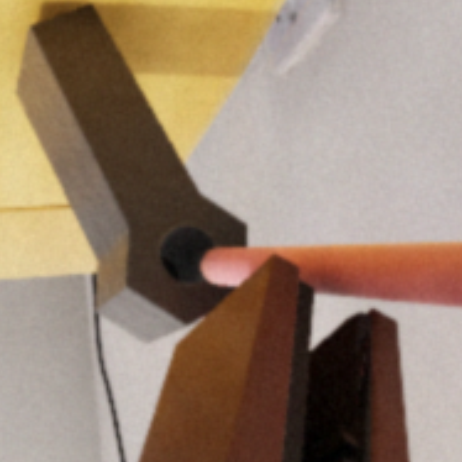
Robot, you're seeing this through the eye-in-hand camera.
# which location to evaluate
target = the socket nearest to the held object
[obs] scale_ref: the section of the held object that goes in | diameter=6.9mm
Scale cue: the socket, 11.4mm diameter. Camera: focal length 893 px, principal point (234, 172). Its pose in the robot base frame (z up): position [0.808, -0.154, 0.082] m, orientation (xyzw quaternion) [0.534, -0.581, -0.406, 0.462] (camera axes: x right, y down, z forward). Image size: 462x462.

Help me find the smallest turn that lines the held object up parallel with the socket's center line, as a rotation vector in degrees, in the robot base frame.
[3, 10, 3]
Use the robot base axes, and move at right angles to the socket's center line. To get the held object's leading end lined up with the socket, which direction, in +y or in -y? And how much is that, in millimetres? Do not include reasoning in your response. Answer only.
3 mm +y
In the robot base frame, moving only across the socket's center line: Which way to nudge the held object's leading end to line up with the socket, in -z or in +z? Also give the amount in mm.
3 mm -z
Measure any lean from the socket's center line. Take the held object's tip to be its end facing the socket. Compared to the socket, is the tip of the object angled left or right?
Left.
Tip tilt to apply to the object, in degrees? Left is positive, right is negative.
-4°
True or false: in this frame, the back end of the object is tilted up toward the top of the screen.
False
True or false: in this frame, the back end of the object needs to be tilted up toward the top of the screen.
True
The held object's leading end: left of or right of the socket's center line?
Right
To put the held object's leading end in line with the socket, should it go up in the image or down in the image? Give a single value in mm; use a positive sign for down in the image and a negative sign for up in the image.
-3
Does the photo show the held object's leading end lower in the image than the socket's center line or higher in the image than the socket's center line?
Lower
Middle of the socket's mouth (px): (189, 254)
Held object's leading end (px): (213, 266)
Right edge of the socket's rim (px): (217, 256)
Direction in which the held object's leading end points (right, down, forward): [-0.36, 0.08, 0.93]
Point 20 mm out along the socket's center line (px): (217, 233)
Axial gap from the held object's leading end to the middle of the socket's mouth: 6 mm
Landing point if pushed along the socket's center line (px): (205, 270)
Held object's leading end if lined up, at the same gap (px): (196, 249)
